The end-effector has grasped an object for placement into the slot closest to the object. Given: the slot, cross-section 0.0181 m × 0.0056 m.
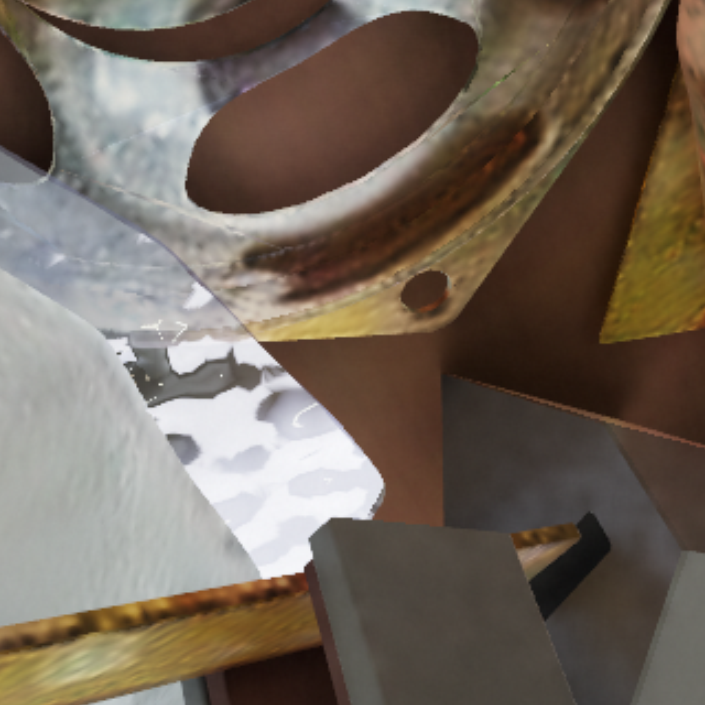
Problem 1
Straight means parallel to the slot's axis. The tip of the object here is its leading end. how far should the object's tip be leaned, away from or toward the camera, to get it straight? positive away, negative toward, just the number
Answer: -9°

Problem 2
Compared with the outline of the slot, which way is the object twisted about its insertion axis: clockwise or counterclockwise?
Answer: It's twisted clockwise.

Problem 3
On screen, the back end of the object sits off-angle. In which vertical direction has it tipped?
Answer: Down

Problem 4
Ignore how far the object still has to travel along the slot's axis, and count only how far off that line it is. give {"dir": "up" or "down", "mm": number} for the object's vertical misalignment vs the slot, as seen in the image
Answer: {"dir": "up", "mm": 2}
